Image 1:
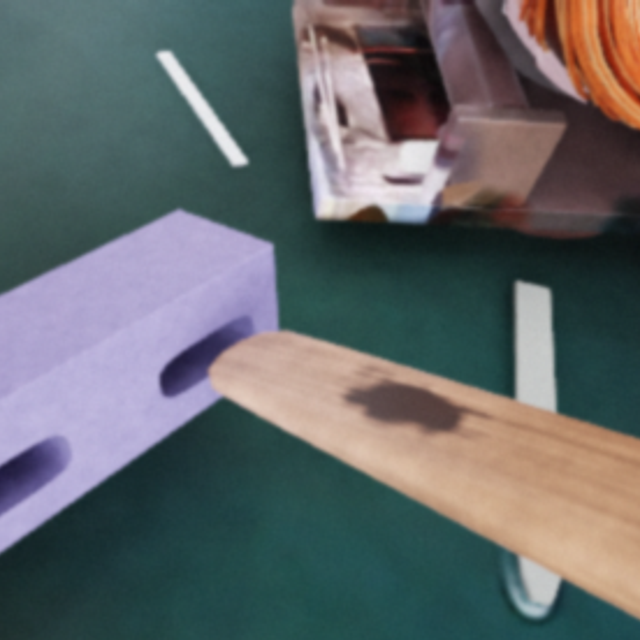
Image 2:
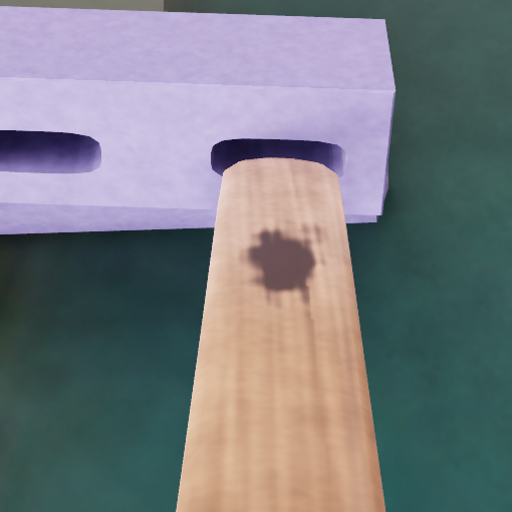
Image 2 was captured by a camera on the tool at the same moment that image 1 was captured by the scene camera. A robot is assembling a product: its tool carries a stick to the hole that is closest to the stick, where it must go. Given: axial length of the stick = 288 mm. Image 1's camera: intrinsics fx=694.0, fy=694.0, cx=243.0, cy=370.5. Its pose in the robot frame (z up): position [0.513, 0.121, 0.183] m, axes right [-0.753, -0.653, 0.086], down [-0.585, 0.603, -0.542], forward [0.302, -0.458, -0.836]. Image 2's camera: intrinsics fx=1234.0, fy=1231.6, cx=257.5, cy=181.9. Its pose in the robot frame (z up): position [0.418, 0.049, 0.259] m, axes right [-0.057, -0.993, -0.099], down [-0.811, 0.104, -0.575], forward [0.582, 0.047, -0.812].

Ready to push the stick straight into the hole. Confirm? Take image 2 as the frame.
Not yet. Swing the stick's rear end 5° away from the camera, pivoting on its leading end. Shift the stick 4.2 mm away from the camera. Then push it straight in.
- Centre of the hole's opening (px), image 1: (209, 355)
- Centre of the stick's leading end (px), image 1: (231, 350)
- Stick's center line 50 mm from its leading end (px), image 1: (451, 442)
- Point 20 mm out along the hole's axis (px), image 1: (279, 393)
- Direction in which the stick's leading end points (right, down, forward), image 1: [-0.70, -0.30, 0.65]
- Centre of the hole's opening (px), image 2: (278, 160)
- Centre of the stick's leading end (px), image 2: (280, 161)
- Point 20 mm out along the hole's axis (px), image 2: (278, 218)
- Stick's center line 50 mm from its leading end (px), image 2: (280, 309)
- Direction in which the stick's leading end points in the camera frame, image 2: [0.02, -0.48, 0.88]
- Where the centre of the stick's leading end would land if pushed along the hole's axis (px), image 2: (280, 142)
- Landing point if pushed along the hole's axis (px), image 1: (207, 338)
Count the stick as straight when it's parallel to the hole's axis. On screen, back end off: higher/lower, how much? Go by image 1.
Higher, 3°
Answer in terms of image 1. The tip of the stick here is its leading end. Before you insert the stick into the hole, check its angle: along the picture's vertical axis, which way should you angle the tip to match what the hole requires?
Up
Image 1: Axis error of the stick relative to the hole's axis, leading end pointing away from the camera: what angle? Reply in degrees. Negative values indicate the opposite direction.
+4
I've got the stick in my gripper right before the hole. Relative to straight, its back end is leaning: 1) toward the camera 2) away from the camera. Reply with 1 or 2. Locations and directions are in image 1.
1
